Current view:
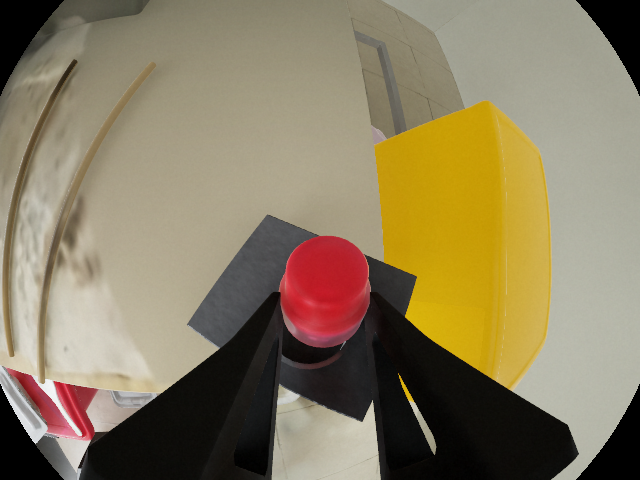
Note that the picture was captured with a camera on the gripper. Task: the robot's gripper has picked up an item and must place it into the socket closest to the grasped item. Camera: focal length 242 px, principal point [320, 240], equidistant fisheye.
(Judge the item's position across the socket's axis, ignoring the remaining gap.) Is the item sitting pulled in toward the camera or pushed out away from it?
Pushed out away from the camera, 5 mm.
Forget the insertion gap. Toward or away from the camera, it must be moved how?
Toward the camera
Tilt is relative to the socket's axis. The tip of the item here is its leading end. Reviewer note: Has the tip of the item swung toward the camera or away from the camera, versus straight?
The tip has swung 8° toward the camera.
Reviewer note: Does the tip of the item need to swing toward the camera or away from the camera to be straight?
The tip needs to swing 8° away from the camera.
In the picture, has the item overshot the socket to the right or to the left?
It has overshot to the right.
